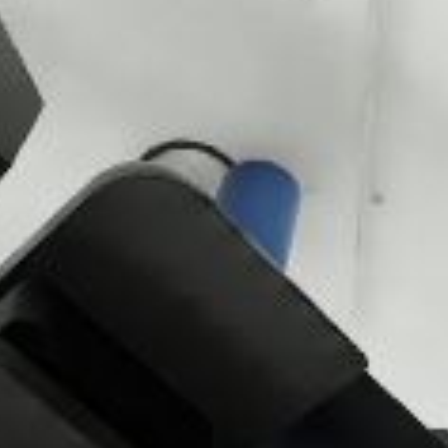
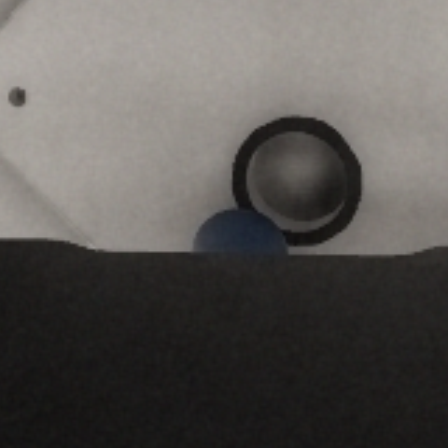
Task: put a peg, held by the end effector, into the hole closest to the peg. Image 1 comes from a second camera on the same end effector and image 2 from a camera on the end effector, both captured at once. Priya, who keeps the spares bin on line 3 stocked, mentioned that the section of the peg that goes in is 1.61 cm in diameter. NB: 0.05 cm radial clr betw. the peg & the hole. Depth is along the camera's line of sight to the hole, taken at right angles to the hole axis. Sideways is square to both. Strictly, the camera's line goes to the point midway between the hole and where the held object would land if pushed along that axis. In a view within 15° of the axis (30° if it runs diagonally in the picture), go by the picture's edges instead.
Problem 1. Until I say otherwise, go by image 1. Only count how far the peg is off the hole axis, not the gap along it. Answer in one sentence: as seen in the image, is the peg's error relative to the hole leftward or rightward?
Its error is rightward.

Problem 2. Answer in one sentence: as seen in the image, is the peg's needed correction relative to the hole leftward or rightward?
Its needed correction is leftward.

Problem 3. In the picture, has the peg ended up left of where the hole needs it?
No

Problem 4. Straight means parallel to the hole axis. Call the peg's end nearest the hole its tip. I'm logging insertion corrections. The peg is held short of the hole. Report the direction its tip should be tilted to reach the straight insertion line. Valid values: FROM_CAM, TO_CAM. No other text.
TO_CAM

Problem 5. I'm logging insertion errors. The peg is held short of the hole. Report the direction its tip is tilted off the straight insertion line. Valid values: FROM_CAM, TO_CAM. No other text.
FROM_CAM

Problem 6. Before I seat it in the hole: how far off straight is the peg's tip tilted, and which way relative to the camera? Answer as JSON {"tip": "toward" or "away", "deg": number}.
{"tip": "away", "deg": 9}

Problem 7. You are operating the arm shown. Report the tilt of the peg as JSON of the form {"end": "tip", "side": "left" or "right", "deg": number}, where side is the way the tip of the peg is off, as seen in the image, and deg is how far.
{"end": "tip", "side": "right", "deg": 4}

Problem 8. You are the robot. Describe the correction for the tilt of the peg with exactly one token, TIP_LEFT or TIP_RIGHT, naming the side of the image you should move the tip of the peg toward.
TIP_LEFT

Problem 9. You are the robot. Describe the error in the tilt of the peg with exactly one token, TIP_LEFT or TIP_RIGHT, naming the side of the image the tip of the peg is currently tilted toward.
TIP_RIGHT

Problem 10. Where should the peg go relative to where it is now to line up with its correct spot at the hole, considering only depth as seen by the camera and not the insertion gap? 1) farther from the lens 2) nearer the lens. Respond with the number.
1

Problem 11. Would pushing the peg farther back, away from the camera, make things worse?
No

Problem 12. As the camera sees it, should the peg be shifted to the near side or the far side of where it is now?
the far side
